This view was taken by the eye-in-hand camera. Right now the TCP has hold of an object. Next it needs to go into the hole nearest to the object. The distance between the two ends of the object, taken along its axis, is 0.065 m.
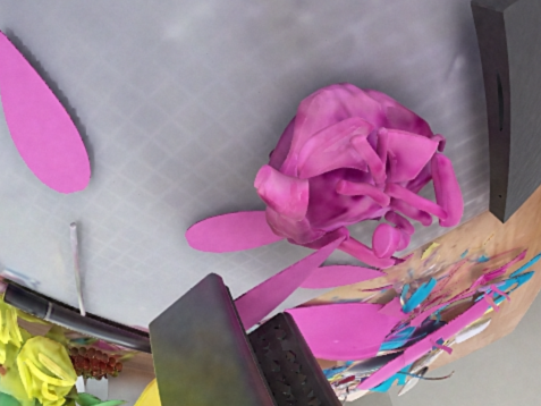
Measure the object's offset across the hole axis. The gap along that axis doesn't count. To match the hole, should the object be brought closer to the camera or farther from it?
Farther

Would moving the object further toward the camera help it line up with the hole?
No
